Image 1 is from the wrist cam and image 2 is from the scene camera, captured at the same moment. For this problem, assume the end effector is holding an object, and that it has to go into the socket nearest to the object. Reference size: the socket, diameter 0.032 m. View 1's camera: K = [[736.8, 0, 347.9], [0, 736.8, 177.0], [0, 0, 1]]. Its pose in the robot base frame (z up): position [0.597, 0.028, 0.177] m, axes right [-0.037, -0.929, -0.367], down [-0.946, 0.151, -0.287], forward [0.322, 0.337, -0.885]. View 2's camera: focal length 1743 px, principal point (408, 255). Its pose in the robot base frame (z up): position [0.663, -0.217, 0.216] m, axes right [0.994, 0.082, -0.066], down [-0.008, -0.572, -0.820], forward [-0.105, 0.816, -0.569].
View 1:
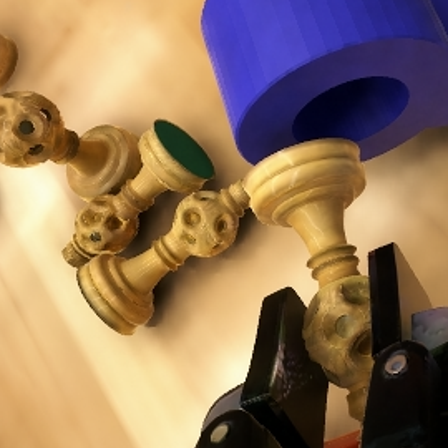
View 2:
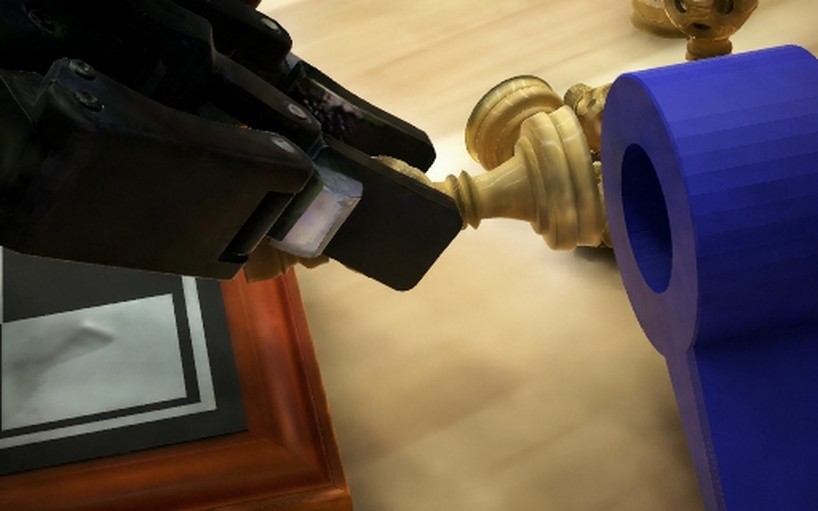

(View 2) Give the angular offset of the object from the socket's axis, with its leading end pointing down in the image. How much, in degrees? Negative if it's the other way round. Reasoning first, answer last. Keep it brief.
Leading end at (580, 176)
50 mm back along its center line: (354, 227)
If it were straight, that would be at (353, 217)
The difference has a component of 9.4 px down in the image
At about 4.72 px/mm, that's 9.4 / 4.72 = 2.0 mm
Its rear end leans asin(2.0 / 50) = 2° that way, so its leading end points up in the image
So: -2
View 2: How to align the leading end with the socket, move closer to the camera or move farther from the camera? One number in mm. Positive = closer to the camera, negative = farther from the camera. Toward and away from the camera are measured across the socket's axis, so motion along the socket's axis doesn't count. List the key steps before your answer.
View 2: leading end at (580, 176), socket at (645, 218)
View 1: leading end at (301, 168), socket at (351, 114)
Let g be the gap along the axis, d the offset away from view 2's camera, and s the offset downward in view 2
s ≈ -11.4 mm
In view 2 it looks 12.0 mm out along the axis: 0.96 g + 0.28 d = 12.0
In view 1 it looks -16.9 mm across the axis (right is positive): -0.69 d + 0.72 s = -16.9
Solving: g = 8.8 mm, d = 12.6 mm
So: 12.6
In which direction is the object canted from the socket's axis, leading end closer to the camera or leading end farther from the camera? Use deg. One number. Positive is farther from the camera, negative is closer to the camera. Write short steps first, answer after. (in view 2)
If it were straight, the object would be seen about 75° from end-on
It's seen about 79° from end-on
Its rear end leans 79 - 75 = 4° farther from the camera, so its leading end points closer to the camera
So: -4
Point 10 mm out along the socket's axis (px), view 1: (363, 146)
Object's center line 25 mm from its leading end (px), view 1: (332, 258)
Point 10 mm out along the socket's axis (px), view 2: (600, 227)
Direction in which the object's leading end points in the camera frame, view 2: [0.97, -0.22, 0.09]
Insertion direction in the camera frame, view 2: [0.97, -0.18, 0.15]
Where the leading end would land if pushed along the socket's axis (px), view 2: (619, 168)
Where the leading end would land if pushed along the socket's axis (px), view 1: (291, 140)
